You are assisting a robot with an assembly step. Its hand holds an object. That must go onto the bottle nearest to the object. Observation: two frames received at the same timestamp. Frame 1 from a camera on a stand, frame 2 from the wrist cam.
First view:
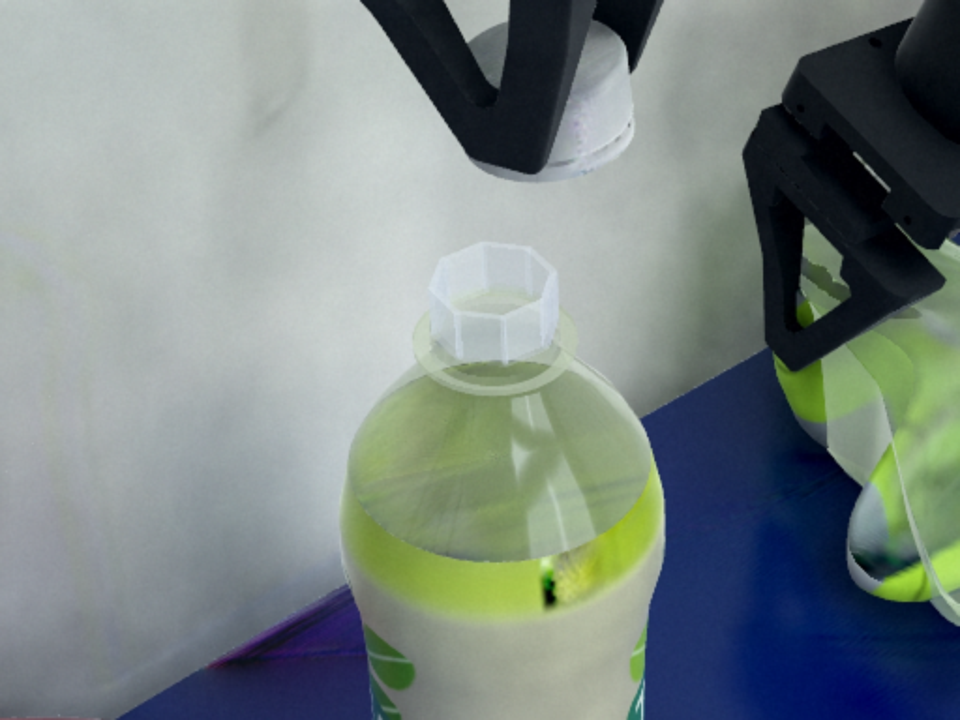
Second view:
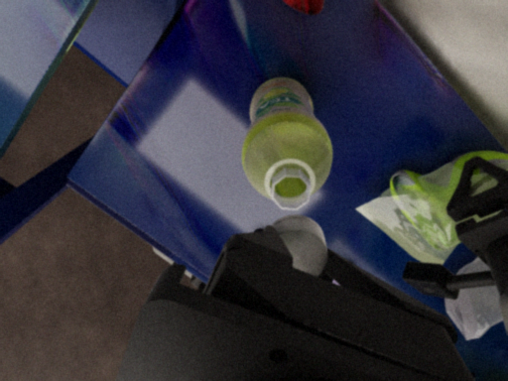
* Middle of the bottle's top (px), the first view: (492,280)
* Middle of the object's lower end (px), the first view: (548,132)
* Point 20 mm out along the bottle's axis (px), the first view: (487,193)
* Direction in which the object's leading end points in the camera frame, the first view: [0.12, 0.77, 0.63]
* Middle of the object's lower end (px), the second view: (294,241)
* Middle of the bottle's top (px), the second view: (290,192)
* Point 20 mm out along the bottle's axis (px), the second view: (292,209)
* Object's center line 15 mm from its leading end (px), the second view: (296,257)
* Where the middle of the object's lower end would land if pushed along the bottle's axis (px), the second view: (291,209)
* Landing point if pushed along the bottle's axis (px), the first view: (553,281)
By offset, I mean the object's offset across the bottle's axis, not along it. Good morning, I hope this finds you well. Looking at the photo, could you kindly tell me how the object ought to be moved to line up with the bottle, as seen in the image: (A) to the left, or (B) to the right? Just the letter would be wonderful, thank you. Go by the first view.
A
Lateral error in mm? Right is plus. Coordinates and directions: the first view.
11 mm
